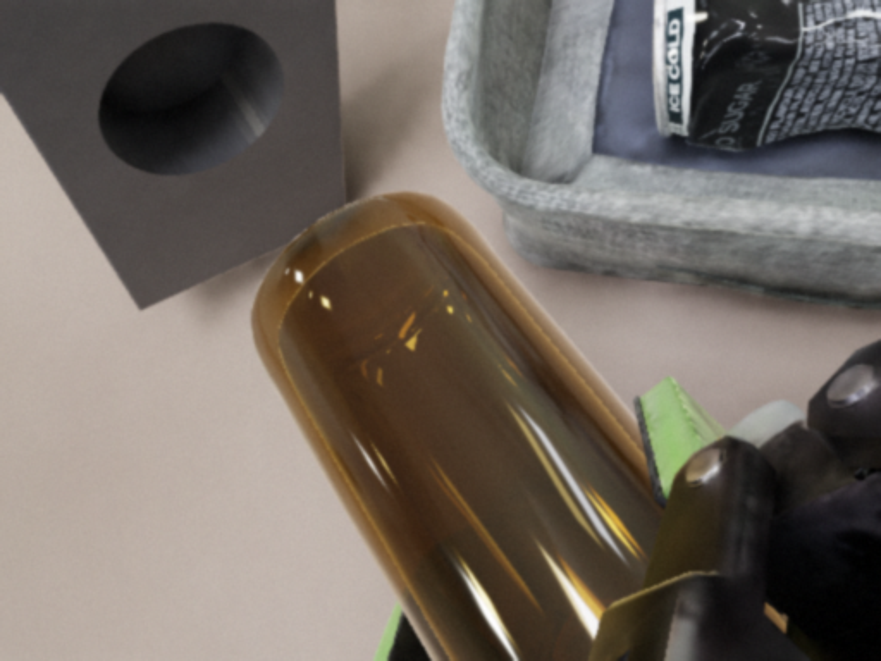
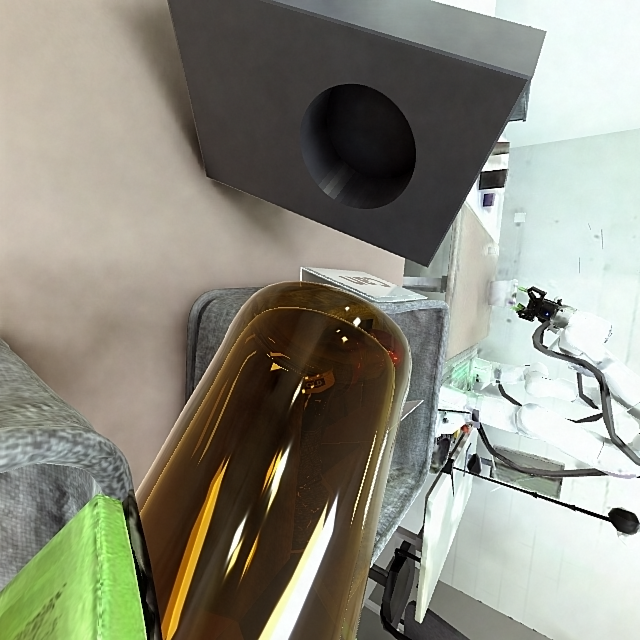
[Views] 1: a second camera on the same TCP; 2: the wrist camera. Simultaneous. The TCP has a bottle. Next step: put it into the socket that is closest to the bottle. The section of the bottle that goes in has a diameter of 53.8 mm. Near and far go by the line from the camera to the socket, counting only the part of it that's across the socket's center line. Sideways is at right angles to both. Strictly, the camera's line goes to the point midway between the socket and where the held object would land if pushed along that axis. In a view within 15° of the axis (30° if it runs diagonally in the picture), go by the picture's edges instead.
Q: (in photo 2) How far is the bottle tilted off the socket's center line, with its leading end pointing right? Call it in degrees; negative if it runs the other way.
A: -7
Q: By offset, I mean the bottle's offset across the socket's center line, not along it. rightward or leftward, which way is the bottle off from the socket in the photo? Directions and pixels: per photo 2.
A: rightward
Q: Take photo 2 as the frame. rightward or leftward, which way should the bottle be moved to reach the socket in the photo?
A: leftward
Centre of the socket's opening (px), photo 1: (197, 106)
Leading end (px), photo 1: (353, 275)
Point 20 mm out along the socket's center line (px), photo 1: (227, 155)
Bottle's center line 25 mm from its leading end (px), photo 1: (414, 361)
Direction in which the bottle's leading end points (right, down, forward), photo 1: [-0.54, -0.72, 0.43]
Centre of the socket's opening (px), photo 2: (354, 154)
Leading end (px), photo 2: (329, 330)
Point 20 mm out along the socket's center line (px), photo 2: (335, 178)
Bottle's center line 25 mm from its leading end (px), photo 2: (301, 404)
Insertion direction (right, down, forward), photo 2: [0.44, -0.74, 0.51]
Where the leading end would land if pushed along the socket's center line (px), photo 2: (410, 186)
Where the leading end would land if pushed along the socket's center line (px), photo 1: (191, 20)
